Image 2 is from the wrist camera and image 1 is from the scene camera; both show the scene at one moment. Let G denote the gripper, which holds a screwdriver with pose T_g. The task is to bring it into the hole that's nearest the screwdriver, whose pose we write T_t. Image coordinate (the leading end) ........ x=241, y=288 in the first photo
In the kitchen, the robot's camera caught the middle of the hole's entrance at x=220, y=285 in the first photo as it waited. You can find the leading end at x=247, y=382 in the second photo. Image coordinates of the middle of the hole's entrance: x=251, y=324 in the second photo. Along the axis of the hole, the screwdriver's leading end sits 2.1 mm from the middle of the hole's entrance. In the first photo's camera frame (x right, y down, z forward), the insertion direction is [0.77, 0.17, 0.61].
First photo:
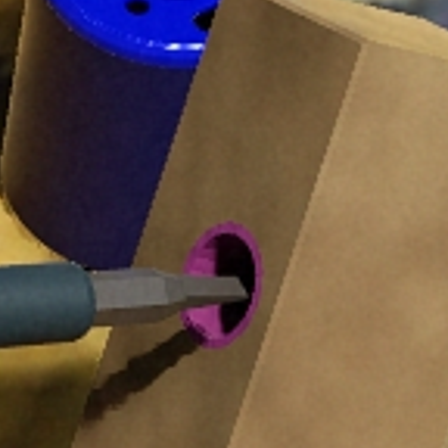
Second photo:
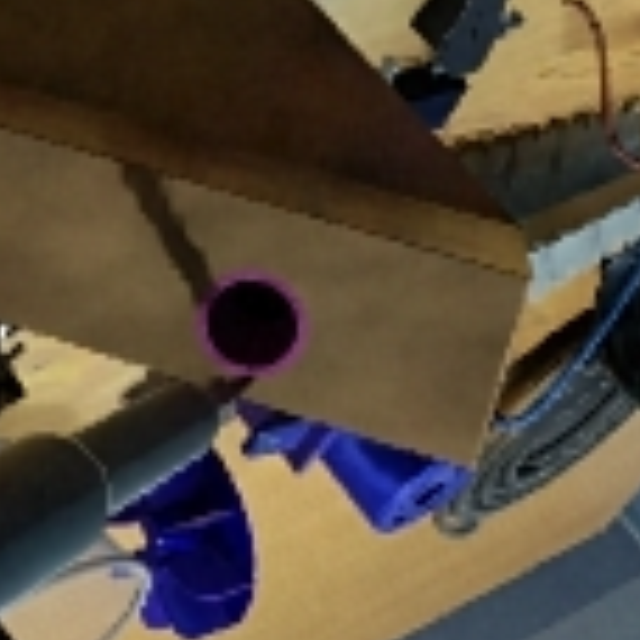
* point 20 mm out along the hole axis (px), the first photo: x=47, y=249
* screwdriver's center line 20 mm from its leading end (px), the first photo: x=52, y=303
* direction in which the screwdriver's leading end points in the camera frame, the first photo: [0.84, -0.05, 0.54]
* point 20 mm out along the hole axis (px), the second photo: x=230, y=381
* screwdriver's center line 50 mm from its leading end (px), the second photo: x=37, y=504
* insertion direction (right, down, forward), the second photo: [0.25, -0.13, 0.96]
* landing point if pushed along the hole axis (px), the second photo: x=249, y=376
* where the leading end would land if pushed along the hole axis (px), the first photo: x=260, y=291
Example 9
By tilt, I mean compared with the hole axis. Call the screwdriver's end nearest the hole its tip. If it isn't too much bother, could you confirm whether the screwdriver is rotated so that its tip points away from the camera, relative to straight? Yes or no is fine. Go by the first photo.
No
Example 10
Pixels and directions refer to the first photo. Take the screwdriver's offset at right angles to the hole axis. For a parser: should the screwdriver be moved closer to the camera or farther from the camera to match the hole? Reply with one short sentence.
It should be moved farther from the camera.
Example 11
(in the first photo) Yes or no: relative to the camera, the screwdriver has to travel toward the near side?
No
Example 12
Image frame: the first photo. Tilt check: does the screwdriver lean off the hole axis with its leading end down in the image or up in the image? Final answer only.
up
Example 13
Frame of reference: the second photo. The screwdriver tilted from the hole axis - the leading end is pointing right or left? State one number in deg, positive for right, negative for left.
14
